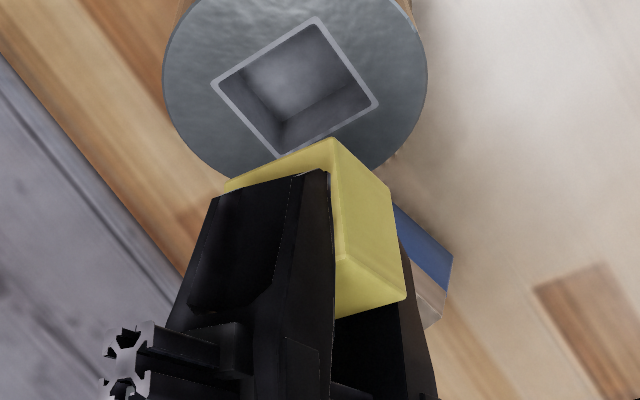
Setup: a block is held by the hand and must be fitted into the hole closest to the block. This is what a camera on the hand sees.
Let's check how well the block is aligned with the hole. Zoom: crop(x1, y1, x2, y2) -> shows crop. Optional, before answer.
crop(60, 0, 400, 340)
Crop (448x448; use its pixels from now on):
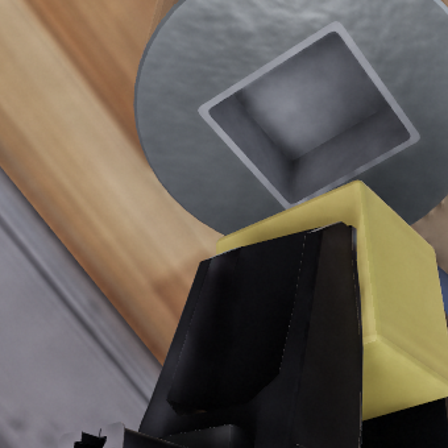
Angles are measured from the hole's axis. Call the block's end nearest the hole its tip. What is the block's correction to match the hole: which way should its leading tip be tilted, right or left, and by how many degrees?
Right, 2 degrees
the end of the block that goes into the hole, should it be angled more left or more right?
right
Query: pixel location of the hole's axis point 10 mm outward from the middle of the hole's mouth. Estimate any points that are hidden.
[312, 151]
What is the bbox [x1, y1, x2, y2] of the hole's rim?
[205, 28, 412, 205]
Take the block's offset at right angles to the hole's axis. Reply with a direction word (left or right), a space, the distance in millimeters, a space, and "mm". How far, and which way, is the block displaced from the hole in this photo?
right 2.1 mm
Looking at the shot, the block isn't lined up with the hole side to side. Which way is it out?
Right
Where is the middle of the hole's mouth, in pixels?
[311, 124]
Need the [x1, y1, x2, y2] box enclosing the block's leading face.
[213, 174, 436, 296]
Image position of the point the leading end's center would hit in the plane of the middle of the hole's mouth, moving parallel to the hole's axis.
[321, 127]
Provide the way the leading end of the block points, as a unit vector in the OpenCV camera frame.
[-0.08, -0.86, 0.51]
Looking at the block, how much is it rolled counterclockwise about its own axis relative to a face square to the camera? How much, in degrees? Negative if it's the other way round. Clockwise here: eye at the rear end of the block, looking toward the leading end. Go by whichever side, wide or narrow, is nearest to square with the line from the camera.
30
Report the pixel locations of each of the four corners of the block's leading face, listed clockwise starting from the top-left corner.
[213, 238], [359, 174], [436, 247], [302, 296]
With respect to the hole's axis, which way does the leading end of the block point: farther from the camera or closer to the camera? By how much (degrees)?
18° closer
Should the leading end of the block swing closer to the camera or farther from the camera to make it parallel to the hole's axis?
Farther
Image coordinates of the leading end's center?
[327, 242]
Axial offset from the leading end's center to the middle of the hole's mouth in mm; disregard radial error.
37.4 mm
